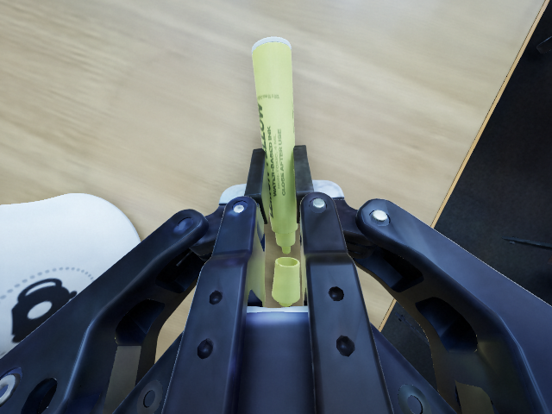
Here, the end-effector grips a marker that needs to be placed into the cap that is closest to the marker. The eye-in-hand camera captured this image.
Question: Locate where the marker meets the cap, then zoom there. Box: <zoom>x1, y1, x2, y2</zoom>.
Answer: <zoom>230, 190, 330, 290</zoom>
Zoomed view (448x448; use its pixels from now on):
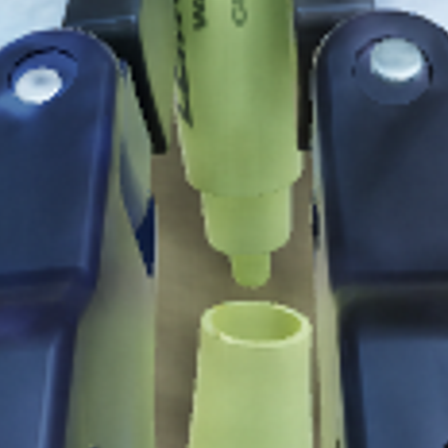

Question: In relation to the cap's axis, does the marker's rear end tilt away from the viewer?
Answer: no

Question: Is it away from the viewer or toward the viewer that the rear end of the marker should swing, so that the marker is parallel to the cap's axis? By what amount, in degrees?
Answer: away, 13°

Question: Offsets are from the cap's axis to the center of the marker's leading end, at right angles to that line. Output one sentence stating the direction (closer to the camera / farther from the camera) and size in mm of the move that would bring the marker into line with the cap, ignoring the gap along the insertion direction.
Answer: Move it 2.9 mm closer to the camera.

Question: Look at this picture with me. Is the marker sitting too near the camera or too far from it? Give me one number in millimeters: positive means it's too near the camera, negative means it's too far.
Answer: -2.9 mm

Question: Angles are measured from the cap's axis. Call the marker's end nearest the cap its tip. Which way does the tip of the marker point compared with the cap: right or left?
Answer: Right

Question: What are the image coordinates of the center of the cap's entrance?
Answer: [255, 321]

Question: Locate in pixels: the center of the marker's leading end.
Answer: [252, 288]

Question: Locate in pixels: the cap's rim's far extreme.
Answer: [256, 304]

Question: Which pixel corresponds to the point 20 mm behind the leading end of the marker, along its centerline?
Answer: [243, 165]

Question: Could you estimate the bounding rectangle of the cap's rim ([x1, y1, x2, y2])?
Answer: [210, 304, 301, 341]

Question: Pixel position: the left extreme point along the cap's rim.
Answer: [210, 318]

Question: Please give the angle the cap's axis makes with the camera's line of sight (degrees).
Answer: 67°

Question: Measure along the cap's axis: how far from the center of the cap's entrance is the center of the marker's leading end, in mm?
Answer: 3.9 mm

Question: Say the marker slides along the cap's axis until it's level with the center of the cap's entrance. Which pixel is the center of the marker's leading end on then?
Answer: [251, 313]
